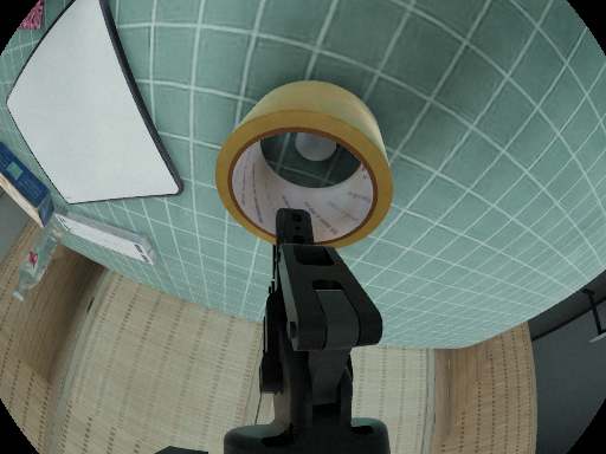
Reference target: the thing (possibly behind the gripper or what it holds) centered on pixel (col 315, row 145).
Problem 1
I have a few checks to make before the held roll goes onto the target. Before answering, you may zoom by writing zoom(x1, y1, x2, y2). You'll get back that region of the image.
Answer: zoom(160, 60, 380, 280)
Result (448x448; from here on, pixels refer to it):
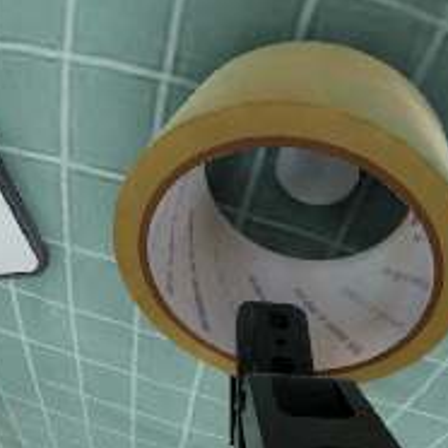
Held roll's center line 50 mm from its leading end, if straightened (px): (286, 273)
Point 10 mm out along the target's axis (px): (312, 188)
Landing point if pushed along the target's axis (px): (309, 173)
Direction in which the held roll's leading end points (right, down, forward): [0.14, -0.74, 0.66]
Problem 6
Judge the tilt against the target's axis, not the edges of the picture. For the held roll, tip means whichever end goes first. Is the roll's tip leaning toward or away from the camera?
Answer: It's leaning away from the camera.
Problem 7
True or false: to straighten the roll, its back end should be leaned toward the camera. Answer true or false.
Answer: false
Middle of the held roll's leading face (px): (309, 175)
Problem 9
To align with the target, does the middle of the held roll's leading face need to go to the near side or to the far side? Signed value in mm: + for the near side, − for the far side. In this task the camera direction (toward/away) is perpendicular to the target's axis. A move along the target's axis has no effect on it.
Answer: +1
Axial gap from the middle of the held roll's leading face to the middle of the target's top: 2 mm
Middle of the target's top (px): (316, 173)
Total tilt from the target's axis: 2 deg
